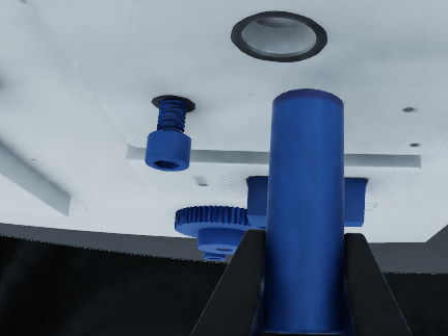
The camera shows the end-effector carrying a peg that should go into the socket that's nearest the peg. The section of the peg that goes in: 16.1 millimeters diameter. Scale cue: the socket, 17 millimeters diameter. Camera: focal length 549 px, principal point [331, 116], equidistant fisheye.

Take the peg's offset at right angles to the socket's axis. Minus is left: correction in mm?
-7.2 mm
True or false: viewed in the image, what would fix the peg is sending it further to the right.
False
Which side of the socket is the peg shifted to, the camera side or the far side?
The far side, 5.3 mm.
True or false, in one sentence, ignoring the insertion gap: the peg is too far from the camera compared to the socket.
True, it is too far from the camera.
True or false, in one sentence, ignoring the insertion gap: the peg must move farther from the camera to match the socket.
False, it must not move farther from the camera.
